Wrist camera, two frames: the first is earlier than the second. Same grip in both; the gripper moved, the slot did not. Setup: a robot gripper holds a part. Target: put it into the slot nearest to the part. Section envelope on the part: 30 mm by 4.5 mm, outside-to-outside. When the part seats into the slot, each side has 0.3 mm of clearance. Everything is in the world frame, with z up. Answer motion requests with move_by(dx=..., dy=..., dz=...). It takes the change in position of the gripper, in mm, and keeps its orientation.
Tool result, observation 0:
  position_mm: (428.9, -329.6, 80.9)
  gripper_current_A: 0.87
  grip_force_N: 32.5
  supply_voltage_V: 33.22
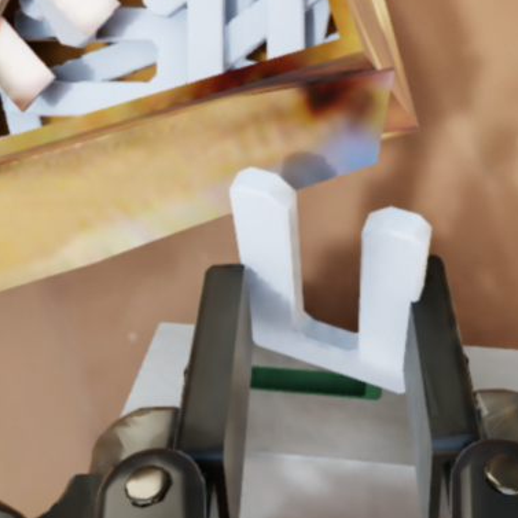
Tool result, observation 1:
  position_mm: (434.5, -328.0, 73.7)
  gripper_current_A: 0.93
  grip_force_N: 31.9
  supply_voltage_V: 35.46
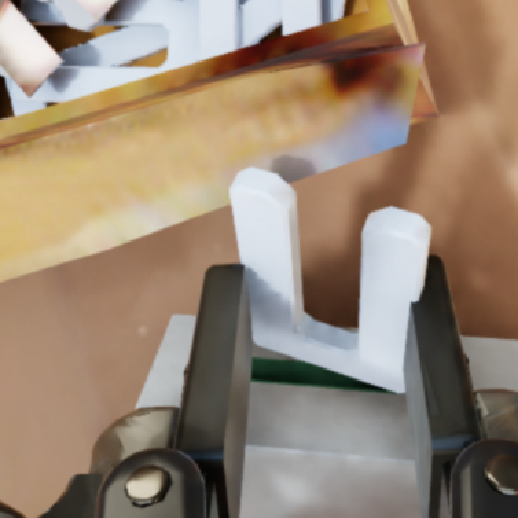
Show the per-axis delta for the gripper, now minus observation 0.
(5.6, 1.6, -7.2)
